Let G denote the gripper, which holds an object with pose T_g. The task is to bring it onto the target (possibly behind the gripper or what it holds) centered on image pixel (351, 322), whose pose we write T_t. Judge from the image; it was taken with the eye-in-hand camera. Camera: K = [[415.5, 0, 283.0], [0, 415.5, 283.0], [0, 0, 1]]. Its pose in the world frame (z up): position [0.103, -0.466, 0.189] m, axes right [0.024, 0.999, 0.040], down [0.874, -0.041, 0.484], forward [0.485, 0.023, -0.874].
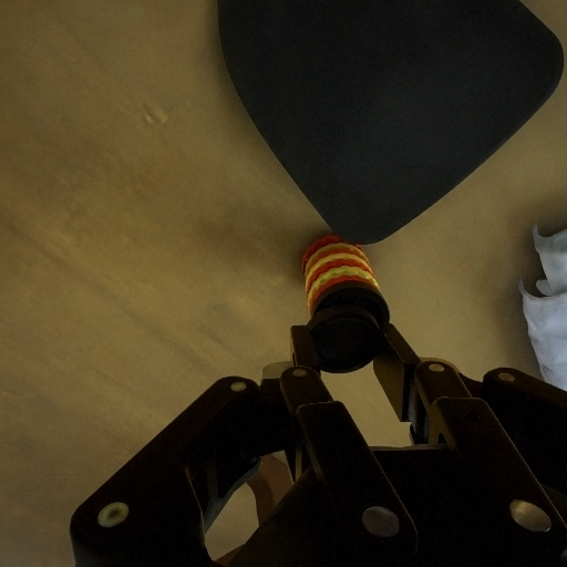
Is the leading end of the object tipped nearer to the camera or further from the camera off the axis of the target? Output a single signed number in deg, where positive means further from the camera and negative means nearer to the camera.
-3.0
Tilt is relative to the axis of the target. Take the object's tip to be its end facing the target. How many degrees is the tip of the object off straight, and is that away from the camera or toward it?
3.0°, toward the camera
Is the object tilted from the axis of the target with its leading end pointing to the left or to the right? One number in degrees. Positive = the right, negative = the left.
-0.1
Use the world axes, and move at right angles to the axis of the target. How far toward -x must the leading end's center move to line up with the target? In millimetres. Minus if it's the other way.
+4.7
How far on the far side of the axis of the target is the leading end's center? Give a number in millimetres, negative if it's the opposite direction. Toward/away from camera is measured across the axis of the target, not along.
+3.3
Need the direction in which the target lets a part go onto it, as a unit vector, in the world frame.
[0.00, 0.00, -1.00]
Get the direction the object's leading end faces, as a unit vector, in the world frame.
[-0.05, -0.02, -1.00]
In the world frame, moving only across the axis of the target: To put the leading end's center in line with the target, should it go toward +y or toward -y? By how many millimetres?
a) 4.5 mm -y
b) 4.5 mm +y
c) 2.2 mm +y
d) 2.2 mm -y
b
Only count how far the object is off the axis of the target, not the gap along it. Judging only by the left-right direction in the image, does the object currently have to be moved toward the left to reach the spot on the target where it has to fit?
No
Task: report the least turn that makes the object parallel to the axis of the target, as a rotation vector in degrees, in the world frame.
[1, -3, 0]
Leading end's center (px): (340, 335)
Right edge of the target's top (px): (390, 311)
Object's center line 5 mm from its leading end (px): (342, 343)
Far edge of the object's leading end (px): (348, 361)
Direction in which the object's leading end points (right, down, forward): [-0.06, -0.53, 0.85]
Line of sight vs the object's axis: 40.4°
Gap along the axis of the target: 2.2 mm
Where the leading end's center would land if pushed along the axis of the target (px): (339, 332)
